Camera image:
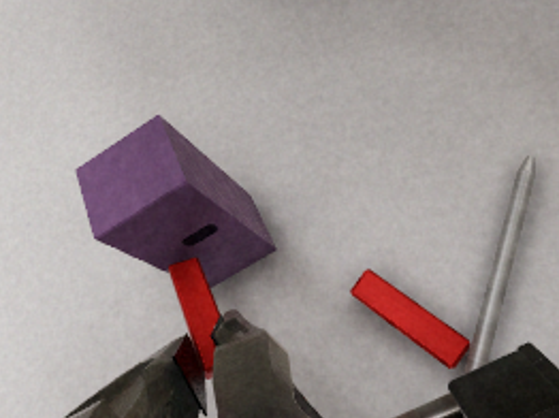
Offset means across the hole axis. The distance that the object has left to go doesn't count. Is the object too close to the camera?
No.
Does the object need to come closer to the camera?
Yes.
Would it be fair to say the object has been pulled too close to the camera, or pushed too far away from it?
pushed
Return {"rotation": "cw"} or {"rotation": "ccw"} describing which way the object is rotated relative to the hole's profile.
{"rotation": "cw"}
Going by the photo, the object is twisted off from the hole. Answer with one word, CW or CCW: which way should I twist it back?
CCW
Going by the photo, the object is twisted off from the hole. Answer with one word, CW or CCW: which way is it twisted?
CW
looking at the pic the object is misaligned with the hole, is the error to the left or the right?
to the left
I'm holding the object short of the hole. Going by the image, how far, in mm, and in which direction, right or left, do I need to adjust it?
9.5 mm, right
